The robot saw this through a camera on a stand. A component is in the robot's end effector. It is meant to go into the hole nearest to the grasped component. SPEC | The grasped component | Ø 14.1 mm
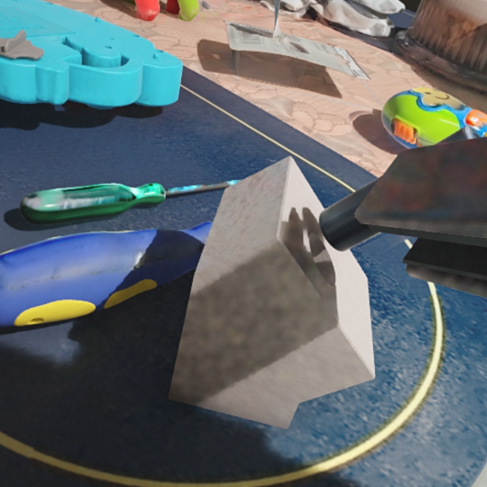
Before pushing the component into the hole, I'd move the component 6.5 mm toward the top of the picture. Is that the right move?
No. That move goes the wrong way. Tilt the component's tail end 4.6° toward the bottom of the picture and 13.8° away from the viewer, pivoting on its leading end. Shift the component 6.5 mm toward the bottom of the picture. Then push it straight in.
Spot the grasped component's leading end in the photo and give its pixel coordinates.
[332, 231]
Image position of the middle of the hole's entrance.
[322, 259]
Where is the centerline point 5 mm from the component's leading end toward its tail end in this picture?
[345, 224]
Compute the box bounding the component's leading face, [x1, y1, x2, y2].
[317, 210, 347, 252]
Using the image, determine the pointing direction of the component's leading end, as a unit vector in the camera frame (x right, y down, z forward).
[-0.71, 0.43, 0.56]
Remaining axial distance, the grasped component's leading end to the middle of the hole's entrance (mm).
6.4 mm
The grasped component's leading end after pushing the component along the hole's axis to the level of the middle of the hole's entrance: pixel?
[314, 239]
